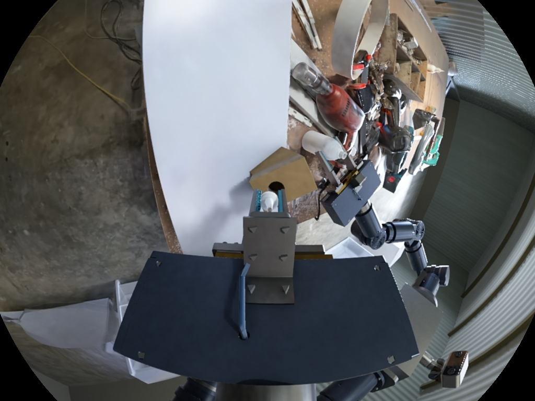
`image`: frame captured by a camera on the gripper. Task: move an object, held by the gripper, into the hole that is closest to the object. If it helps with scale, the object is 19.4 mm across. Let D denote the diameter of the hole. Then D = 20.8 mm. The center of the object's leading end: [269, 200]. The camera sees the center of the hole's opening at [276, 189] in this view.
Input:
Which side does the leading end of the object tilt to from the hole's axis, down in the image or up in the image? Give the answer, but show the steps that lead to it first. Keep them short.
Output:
Leading end at [269, 200]
50 mm back along its center line: [269, 206]
If it were straight, that would be at [268, 218]
The difference has a component of 11.6 px up in the image
At about 1.14 px/mm, that's 11.6 / 1.14 = 10.2 mm
Its tail end leans asin(10.2 / 50) = 12° that way, so its leading end points down in the image
Final answer: Down
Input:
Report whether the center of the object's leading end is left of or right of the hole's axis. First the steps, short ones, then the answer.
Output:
Leading end at [269, 200], hole at [276, 189]
Gap along the axis ≈ 33.1 mm
Pushed straight in, it lands at [269, 192]
Its miss has a component of 7.1 px left
Scale that way ≈ 0.82 px/mm
Offset = 7.1 / 0.82 = 8.7 mm
Final answer: Left
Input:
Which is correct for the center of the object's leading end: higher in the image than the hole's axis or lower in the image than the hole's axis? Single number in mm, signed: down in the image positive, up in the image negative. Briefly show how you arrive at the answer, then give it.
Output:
Leading end at [269, 200], hole at [276, 189]
Gap along the axis ≈ 33.1 mm
Pushed straight in, it lands at [269, 192]
Its miss has a component of 2.7 px down in the image
Scale that way ≈ 0.79 px/mm
Offset = 2.7 / 0.79 = 3.4 mm
Final answer: 3.4
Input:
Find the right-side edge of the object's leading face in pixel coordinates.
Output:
[278, 200]
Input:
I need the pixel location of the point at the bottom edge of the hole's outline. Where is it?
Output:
[276, 198]
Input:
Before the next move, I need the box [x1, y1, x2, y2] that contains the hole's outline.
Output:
[267, 181, 284, 197]
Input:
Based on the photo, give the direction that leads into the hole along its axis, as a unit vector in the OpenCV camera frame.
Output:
[0.01, -0.30, 0.95]
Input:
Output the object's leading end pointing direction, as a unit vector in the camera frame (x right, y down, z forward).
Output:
[0.00, -0.10, 1.00]
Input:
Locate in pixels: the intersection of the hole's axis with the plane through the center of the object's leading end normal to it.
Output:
[277, 197]
